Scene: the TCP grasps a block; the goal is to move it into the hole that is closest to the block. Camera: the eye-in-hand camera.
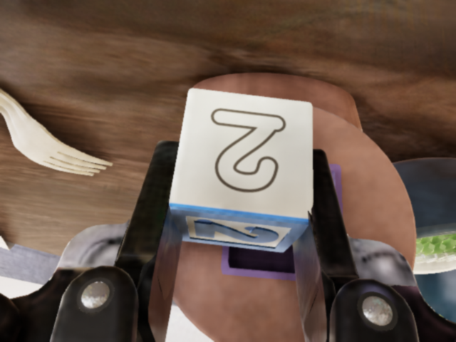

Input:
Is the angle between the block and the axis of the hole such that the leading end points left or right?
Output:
Left

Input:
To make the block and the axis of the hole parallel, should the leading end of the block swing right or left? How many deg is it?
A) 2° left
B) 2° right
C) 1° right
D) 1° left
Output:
B

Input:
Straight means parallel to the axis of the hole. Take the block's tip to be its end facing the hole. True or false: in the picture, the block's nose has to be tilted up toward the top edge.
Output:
True

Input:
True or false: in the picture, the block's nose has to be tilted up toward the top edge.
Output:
True

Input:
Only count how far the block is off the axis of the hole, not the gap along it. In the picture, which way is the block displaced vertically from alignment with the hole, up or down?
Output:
Up

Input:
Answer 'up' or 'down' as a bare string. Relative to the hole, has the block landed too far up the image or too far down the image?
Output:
up

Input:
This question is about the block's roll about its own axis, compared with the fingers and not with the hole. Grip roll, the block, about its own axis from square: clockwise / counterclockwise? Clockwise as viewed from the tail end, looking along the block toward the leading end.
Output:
Clockwise

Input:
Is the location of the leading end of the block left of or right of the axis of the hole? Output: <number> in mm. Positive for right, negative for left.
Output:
-14.6

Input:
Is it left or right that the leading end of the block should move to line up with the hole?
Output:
Right

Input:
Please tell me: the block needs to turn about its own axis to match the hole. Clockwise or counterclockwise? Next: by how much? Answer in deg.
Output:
1° counterclockwise
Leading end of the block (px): x=235, y=196
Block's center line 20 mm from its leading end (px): x=242, y=167
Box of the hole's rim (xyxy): [227, 161, 338, 277]
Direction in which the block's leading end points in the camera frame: [-0.06, 0.42, 0.91]
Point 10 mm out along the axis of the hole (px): x=289, y=208
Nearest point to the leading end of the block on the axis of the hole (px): x=285, y=214
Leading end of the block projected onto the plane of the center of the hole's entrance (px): x=235, y=198
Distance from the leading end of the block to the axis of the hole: 15.6 mm
